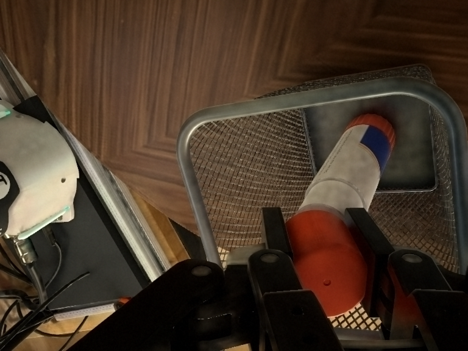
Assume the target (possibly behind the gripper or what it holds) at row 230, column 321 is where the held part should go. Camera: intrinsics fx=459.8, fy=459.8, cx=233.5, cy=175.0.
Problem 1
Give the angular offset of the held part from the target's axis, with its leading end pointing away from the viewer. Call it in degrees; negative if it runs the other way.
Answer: 17
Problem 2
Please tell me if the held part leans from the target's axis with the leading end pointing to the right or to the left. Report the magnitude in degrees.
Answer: left, 20°
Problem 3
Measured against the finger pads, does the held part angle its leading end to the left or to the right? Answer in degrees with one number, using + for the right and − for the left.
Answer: 0
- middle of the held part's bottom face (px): (313, 243)
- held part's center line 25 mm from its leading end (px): (326, 281)
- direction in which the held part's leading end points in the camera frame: [0.00, -0.32, 0.95]
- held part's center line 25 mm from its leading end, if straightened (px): (291, 287)
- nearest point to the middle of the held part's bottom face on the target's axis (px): (313, 245)
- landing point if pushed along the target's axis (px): (321, 228)
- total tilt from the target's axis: 26°
